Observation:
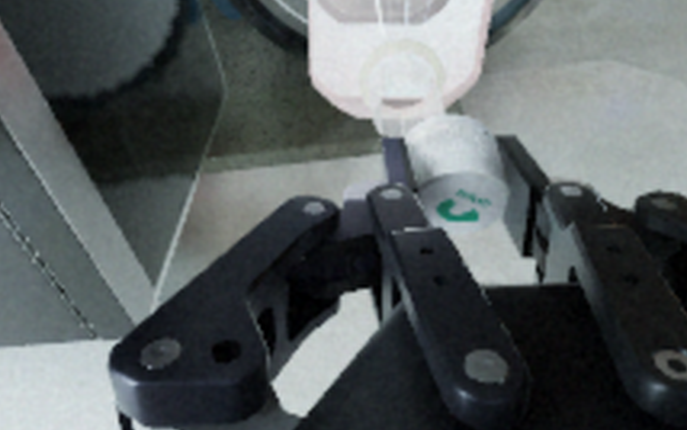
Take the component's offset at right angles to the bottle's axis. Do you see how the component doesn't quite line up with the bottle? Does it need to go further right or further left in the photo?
It needs to go further left.
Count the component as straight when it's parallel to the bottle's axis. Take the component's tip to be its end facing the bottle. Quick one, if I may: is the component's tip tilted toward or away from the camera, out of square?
Toward
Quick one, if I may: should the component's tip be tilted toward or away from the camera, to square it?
Away
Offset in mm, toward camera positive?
-8 mm
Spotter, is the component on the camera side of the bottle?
No
